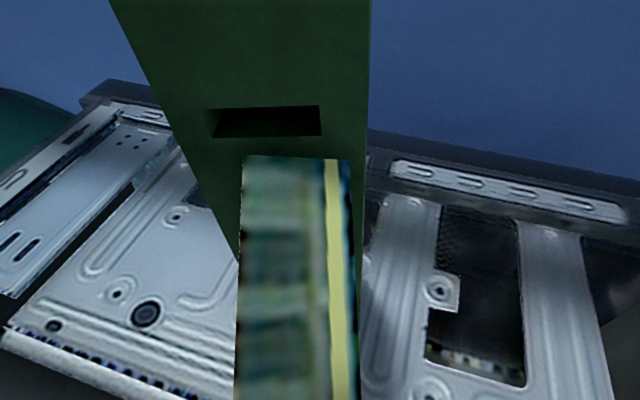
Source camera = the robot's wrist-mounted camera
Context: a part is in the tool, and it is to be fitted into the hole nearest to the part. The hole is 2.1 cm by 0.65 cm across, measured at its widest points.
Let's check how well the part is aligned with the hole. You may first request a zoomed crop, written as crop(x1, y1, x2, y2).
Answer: crop(140, 20, 520, 400)
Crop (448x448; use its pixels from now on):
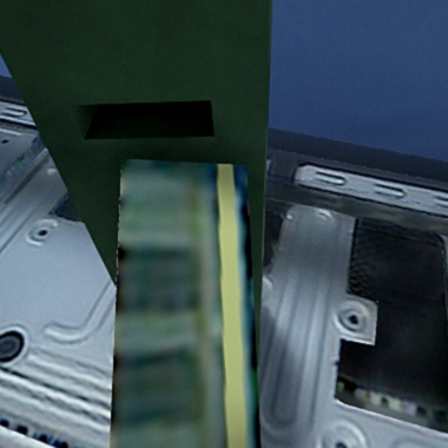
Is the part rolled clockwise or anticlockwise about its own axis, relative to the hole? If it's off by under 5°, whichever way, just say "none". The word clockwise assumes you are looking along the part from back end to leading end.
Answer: Clockwise
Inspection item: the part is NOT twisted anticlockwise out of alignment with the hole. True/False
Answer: True
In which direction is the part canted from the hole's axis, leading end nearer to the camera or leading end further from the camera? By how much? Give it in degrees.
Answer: Nearer, 24°
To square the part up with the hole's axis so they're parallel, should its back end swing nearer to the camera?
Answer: Yes
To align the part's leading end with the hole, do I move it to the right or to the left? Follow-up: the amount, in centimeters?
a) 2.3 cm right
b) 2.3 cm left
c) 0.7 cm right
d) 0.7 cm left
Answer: d
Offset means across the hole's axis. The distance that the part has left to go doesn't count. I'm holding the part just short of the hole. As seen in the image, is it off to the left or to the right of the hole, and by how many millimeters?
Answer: To the right, 7 mm
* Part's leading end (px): [185, 165]
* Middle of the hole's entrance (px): [144, 121]
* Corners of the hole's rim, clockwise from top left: [70, 105], [211, 100], [214, 136], [84, 139]
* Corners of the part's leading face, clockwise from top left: [121, 156], [247, 165], [241, 172], [121, 164]
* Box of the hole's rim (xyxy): [70, 100, 214, 139]
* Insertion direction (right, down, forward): [0.06, -0.75, 0.65]
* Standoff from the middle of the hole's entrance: 0.9 cm
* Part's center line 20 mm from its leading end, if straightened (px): [165, 294]
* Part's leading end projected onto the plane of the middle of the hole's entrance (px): [190, 124]
